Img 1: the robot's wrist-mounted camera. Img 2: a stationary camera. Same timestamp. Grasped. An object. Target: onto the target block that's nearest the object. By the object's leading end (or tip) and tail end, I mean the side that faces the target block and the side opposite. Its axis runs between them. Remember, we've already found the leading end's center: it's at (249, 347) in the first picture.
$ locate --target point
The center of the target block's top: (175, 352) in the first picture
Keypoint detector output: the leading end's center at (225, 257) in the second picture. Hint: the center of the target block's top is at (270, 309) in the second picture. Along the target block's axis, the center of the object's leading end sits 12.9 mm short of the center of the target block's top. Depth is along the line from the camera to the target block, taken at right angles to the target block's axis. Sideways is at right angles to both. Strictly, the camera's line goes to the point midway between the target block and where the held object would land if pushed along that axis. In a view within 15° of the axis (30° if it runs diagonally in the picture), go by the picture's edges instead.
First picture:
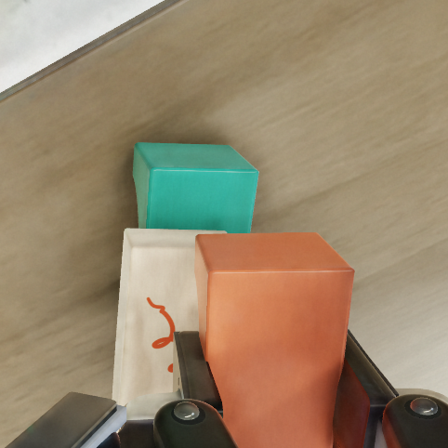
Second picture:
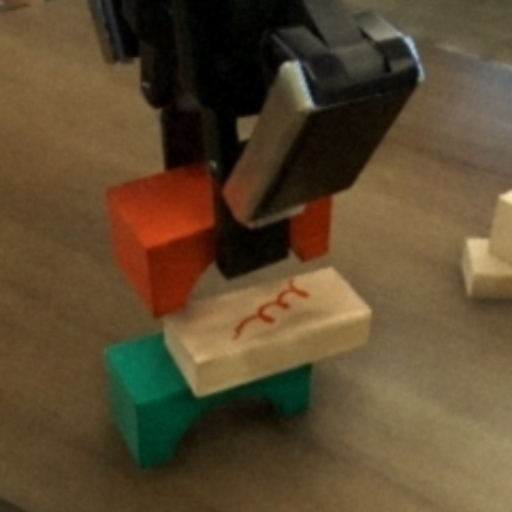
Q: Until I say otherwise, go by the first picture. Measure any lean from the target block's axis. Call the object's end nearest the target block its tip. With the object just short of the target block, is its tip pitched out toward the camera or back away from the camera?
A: Back away from the camera
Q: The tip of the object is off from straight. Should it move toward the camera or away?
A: toward
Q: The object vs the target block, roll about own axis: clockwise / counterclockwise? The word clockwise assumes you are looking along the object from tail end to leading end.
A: counterclockwise
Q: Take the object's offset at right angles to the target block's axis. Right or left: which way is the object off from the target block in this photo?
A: It's off to the right.
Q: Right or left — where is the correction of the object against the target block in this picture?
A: Left
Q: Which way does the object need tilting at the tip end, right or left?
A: Left
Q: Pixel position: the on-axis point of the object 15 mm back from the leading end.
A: (260, 372)
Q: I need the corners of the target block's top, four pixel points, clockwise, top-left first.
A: (130, 246), (242, 248), (212, 440), (115, 443)
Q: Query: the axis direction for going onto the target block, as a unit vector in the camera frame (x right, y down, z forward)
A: [-0.15, -0.48, 0.86]
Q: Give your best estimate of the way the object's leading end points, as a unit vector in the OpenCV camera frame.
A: [-0.02, -0.40, 0.92]
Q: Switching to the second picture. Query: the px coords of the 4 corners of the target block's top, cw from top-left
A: (161, 308), (332, 265), (373, 311), (195, 363)
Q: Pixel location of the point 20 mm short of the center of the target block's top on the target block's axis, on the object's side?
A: (272, 259)
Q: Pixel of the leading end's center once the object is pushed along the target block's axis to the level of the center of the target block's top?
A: (225, 288)
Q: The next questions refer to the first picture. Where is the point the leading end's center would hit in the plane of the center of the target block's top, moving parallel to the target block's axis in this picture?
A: (236, 324)
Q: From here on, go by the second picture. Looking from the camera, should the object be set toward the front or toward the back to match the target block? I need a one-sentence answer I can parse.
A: It should be set toward the front.
